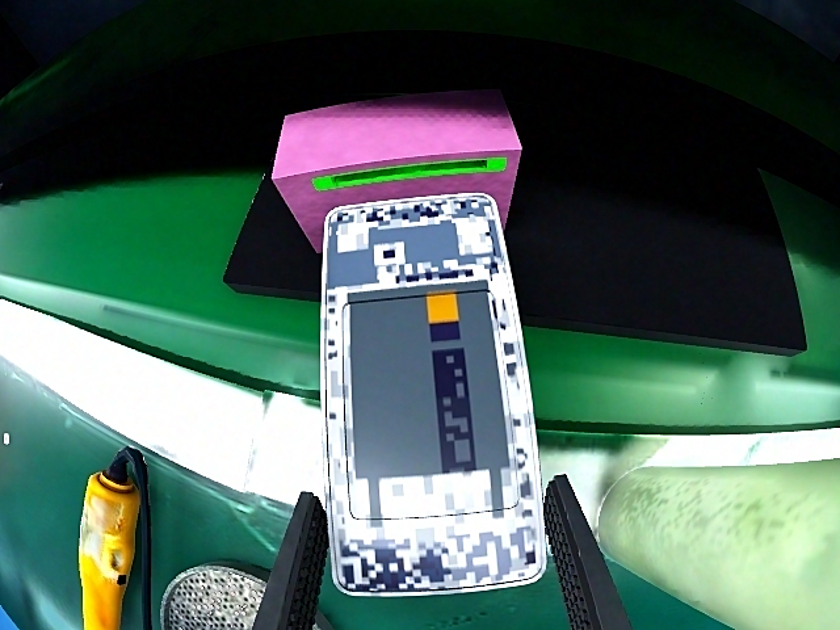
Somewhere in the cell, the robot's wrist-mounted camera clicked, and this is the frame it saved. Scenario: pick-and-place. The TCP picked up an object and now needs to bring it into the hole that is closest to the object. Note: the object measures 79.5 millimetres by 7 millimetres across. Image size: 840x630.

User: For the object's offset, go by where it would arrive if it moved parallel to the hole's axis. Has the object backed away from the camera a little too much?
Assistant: No
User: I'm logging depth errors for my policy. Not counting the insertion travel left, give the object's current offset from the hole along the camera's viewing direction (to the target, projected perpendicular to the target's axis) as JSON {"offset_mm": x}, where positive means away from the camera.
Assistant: {"offset_mm": -3.8}
